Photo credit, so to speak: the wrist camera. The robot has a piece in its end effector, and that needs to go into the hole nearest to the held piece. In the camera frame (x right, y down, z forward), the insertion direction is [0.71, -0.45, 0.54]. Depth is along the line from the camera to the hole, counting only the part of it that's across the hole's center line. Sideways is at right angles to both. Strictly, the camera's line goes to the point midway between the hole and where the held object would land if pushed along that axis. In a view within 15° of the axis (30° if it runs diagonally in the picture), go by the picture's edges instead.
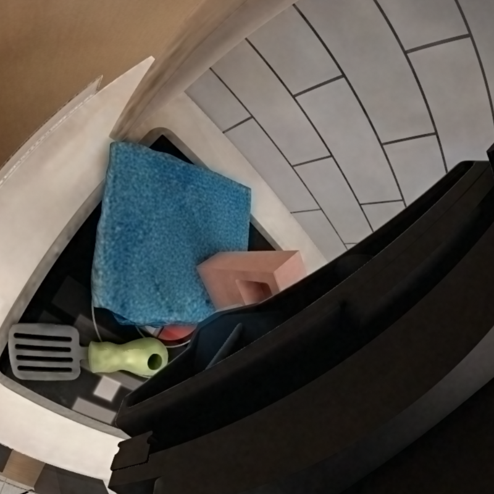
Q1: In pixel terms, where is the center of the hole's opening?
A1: (258, 302)

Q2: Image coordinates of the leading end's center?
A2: (244, 322)

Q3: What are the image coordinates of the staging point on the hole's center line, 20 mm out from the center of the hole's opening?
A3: (231, 325)

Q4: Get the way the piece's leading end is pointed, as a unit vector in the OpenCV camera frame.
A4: [0.58, -0.57, 0.58]

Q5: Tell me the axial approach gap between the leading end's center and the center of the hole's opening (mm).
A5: 13 mm

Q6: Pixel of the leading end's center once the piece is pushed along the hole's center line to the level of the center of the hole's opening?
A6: (261, 307)

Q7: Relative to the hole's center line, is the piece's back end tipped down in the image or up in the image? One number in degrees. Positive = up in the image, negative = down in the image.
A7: -11

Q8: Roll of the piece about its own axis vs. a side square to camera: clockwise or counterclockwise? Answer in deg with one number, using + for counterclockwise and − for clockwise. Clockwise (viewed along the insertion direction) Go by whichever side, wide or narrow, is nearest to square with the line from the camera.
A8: -21

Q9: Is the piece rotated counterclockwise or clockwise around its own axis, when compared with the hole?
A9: counterclockwise

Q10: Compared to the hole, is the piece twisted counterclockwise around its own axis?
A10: yes

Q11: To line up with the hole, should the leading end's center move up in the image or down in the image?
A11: up

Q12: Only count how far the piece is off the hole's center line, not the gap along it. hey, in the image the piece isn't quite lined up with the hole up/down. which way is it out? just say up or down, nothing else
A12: down
